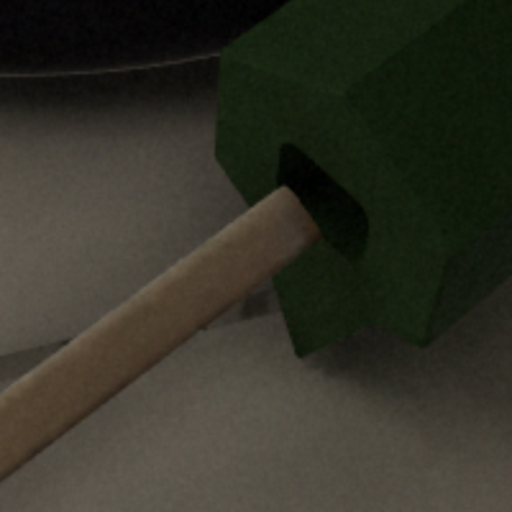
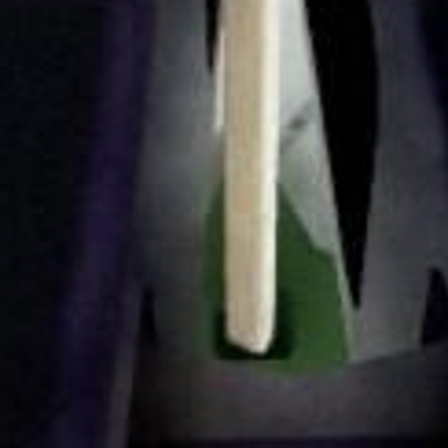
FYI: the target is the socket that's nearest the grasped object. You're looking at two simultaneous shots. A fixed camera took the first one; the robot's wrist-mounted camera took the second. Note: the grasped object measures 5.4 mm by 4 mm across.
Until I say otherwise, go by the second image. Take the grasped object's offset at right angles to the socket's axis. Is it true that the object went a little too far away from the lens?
No

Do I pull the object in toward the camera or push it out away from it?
Push it out away from the camera, 3.0 mm.

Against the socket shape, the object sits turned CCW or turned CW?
CW

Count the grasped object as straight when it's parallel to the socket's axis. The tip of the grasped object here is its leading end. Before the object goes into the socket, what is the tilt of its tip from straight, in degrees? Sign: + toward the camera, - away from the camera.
-2°
